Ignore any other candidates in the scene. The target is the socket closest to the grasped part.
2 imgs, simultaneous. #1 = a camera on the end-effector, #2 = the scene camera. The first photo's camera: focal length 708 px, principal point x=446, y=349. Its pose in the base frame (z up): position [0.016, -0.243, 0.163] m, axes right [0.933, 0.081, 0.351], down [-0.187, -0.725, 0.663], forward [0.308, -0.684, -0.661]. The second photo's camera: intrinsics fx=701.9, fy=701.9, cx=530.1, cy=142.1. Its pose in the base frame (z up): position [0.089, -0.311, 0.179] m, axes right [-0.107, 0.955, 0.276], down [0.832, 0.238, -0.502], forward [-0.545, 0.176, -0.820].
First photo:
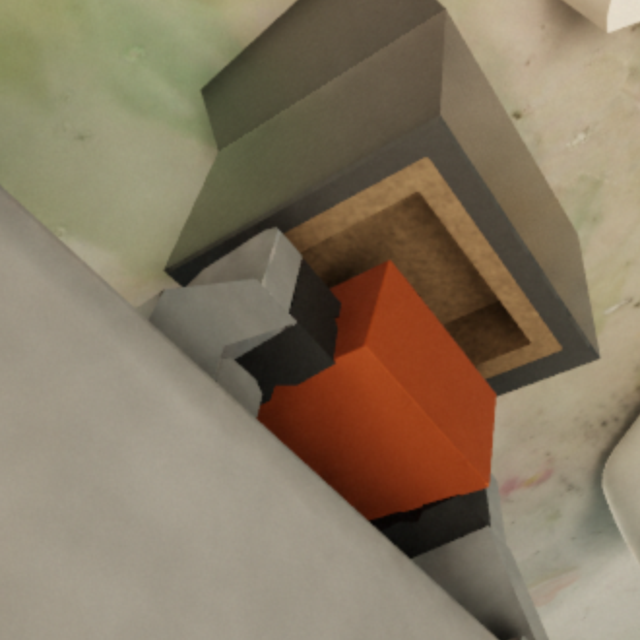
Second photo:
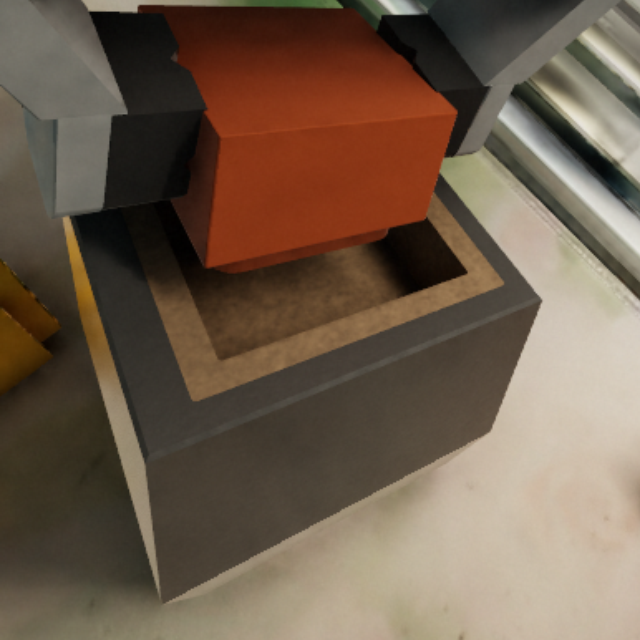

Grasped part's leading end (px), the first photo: x=374, y=345
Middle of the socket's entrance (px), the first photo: x=387, y=316
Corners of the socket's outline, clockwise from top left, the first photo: x=232, y=287, x=418, y=190, x=531, y=343, x=364, y=409
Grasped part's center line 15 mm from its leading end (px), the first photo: x=356, y=408
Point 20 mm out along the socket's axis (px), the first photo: x=376, y=408
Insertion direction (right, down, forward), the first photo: [0.02, -0.72, 0.69]
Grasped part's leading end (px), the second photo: x=276, y=200
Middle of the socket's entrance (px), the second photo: x=306, y=224
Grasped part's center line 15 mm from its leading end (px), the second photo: x=290, y=116
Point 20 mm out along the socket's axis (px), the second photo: x=316, y=118
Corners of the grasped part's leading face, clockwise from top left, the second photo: x=154, y=161, x=321, y=141, x=395, y=238, x=215, y=280
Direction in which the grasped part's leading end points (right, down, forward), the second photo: [-0.31, 0.82, 0.48]
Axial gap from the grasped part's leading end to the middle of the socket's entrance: 2.0 mm
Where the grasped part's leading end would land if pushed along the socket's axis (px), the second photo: x=275, y=209
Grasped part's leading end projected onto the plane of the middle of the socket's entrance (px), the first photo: x=375, y=336
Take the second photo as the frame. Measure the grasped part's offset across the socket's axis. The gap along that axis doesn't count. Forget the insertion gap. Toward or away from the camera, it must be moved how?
Toward the camera
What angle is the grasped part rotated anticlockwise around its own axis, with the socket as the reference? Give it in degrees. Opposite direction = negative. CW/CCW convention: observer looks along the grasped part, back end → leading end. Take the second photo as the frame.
+1.2
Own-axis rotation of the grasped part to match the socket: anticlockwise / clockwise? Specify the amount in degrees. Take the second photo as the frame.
Clockwise, 1.2°
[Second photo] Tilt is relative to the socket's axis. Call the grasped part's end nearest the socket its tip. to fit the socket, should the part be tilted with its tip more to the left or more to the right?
right
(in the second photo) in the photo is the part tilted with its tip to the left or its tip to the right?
left
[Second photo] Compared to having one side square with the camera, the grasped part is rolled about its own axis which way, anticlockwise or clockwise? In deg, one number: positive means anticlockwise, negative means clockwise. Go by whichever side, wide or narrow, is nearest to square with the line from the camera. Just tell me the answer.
+27.4
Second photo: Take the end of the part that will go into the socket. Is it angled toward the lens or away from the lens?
Toward the lens
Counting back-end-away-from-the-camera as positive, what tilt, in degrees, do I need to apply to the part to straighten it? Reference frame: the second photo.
-4.5 degrees
